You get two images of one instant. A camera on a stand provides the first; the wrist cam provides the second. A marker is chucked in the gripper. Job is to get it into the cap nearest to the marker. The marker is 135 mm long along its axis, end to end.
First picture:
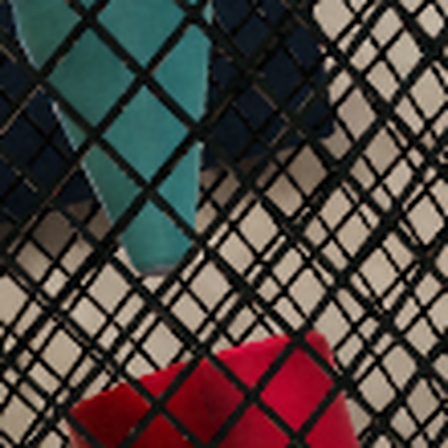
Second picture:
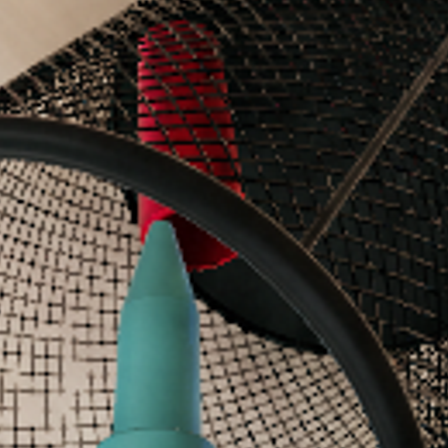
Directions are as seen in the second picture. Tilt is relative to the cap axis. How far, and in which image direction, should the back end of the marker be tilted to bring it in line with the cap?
4° to the right

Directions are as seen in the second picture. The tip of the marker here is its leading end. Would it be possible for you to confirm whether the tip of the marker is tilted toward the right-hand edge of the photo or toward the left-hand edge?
It is tilted toward the right-hand edge.

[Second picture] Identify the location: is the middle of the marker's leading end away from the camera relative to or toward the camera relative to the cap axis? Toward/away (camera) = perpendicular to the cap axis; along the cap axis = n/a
toward

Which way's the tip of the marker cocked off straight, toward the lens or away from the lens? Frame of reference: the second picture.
Toward

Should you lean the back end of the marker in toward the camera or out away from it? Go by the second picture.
toward
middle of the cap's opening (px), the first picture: (194, 371)
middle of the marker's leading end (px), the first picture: (165, 272)
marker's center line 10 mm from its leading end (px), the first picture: (132, 105)
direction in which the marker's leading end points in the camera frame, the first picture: [0.23, 0.96, -0.16]
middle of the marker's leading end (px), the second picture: (161, 224)
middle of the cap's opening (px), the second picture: (194, 239)
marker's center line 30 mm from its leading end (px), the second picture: (157, 414)
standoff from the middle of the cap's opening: 4.8 mm
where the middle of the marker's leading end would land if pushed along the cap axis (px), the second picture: (159, 199)
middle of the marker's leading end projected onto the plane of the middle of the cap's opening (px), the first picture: (191, 353)
